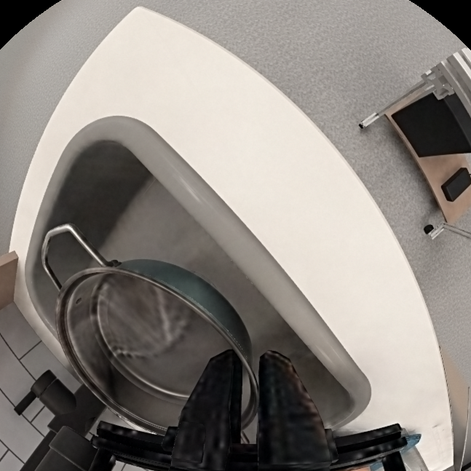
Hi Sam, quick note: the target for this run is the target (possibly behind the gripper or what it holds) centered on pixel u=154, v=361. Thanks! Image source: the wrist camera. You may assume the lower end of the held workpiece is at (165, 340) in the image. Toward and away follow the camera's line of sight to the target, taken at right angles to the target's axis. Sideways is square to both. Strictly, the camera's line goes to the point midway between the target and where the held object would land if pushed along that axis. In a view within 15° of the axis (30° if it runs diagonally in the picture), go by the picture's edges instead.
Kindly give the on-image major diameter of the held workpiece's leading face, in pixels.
163
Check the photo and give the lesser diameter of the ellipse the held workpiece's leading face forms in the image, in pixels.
114
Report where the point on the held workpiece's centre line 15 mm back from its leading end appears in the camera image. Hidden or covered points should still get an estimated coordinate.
(152, 359)
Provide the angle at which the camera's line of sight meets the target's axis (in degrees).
54
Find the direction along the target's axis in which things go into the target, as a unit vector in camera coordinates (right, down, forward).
[0.19, -0.39, 0.90]
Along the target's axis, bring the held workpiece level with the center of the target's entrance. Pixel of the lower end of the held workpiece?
(169, 335)
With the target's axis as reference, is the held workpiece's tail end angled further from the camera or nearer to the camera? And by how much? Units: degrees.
1° nearer
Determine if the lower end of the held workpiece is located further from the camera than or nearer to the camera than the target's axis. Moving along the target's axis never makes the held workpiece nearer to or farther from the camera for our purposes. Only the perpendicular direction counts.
Nearer
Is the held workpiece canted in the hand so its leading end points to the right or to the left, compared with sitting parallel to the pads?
Right
